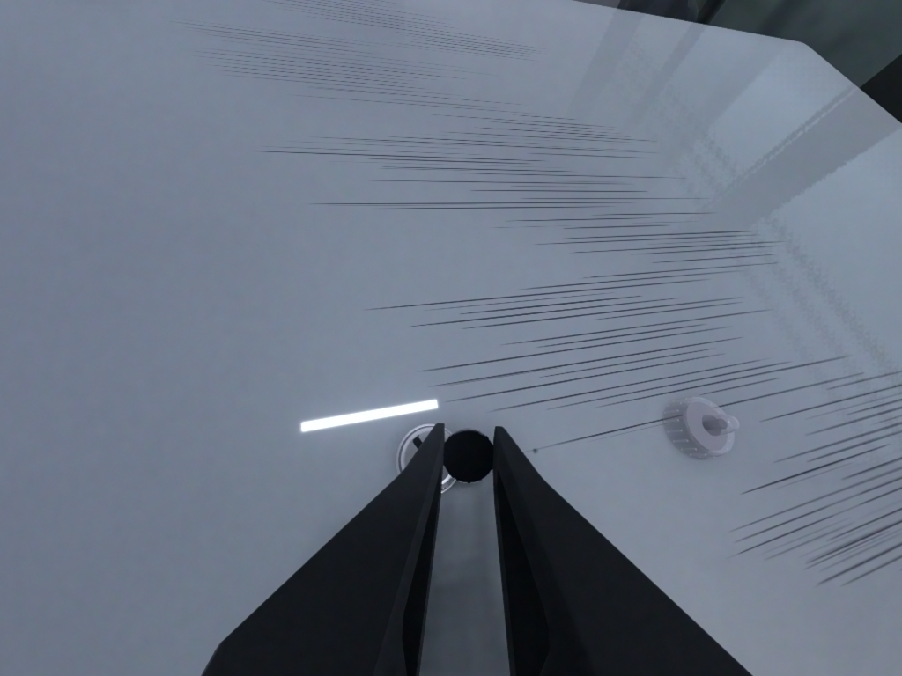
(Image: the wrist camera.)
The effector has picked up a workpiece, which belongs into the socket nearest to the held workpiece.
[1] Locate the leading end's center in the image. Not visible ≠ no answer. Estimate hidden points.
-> [468, 453]
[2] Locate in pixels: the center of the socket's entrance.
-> [431, 458]
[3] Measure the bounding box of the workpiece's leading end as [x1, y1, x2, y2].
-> [442, 427, 494, 479]
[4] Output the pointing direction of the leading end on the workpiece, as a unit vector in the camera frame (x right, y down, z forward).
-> [0.04, 0.03, 1.00]
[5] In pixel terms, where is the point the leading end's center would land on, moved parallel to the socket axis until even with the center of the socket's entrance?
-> [459, 453]
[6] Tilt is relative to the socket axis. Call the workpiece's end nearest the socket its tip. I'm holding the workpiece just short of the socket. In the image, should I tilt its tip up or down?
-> Down
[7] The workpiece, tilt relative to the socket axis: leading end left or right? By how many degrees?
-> Hard to tell from this view: probably between 15° left and 17° right. A closer look or another angle would help.
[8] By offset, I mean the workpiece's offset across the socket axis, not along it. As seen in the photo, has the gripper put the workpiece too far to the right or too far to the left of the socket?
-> It has put it too far to the right.
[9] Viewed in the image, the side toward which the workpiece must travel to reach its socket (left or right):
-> Left
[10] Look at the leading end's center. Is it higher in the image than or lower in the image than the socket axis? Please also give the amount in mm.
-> 1.7 mm higher
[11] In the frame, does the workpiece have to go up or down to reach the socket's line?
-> It has to go down in the frame.
